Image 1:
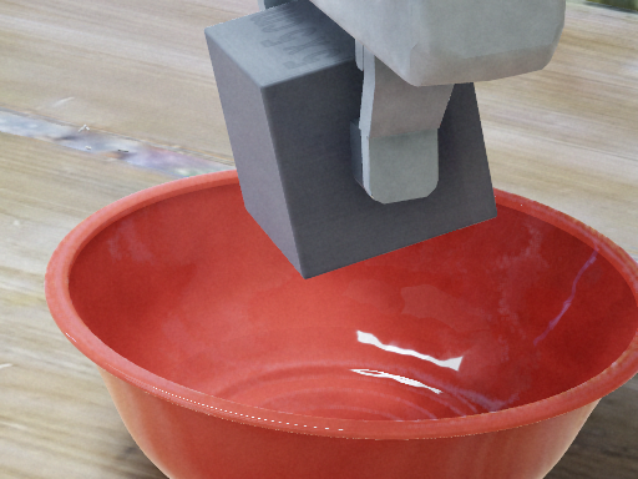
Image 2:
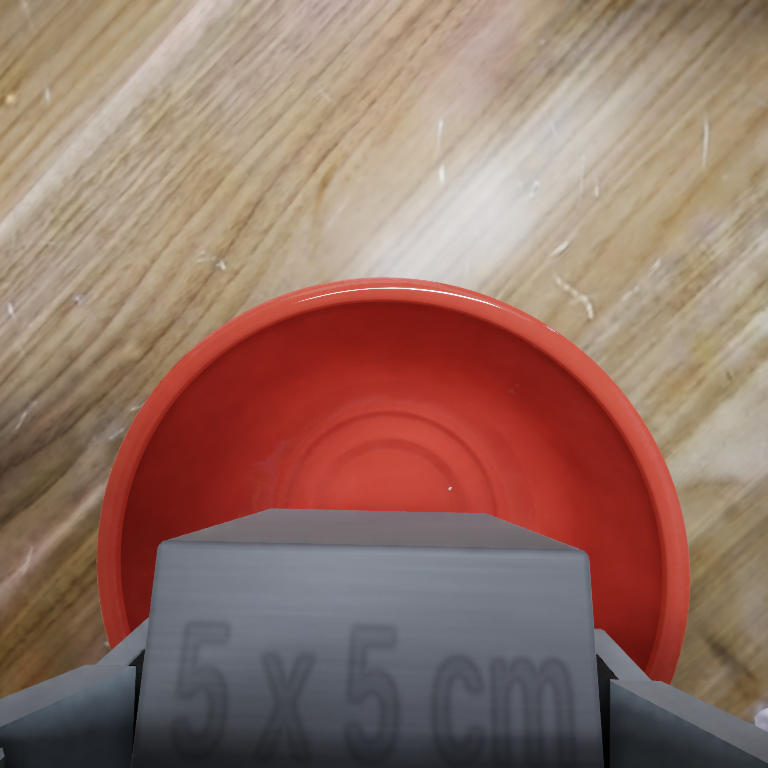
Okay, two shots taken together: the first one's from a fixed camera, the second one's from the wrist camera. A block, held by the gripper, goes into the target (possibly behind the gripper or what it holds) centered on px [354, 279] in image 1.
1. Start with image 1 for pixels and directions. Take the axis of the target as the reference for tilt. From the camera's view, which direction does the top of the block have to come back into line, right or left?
Right

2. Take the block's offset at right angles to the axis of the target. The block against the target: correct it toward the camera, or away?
toward the camera

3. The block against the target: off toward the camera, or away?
away

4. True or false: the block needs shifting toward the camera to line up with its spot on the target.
True

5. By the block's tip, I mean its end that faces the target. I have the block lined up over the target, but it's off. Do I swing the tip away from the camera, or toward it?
Toward the camera.

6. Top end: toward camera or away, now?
toward

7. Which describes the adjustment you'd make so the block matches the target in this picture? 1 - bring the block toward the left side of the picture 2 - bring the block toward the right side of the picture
1
